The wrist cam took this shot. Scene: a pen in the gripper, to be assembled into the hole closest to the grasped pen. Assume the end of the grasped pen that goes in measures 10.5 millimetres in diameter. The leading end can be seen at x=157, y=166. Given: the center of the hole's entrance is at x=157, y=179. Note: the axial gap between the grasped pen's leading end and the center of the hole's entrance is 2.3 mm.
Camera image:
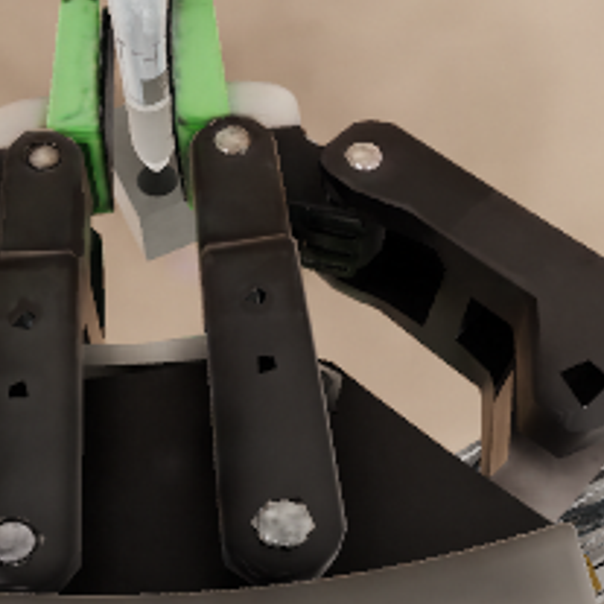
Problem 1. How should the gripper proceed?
Swing the pen's back end 15 degrees away from the camera, pivoting on its leading end. Move the pen 3.1 mm towards the camera. Then slide it straight in.
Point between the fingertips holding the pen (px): x=142, y=37
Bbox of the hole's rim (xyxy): [136, 163, 178, 196]
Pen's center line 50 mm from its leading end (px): x=148, y=90
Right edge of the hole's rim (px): x=178, y=176
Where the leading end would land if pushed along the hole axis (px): x=157, y=170
